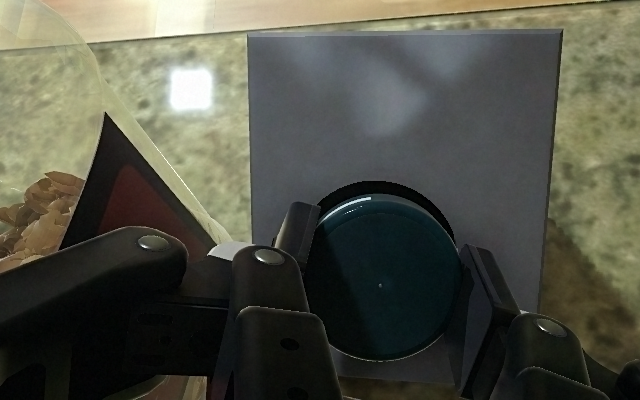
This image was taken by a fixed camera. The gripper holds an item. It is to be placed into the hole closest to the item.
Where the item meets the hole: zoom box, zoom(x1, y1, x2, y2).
zoom(220, 110, 510, 400)
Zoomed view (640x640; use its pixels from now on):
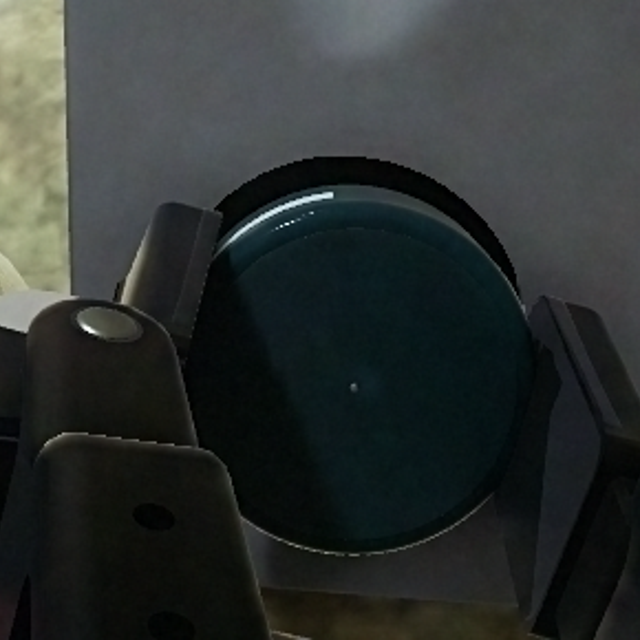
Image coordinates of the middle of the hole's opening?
[343, 332]
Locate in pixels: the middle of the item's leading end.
[345, 350]
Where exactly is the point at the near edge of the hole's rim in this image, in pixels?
[371, 157]
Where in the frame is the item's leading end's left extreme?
[179, 326]
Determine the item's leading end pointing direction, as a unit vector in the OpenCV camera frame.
[0.04, -0.16, 0.99]
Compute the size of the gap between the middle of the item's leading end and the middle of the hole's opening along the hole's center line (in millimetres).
5 mm
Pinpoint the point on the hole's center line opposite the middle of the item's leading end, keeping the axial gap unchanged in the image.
[341, 344]
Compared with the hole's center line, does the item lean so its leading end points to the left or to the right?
Left
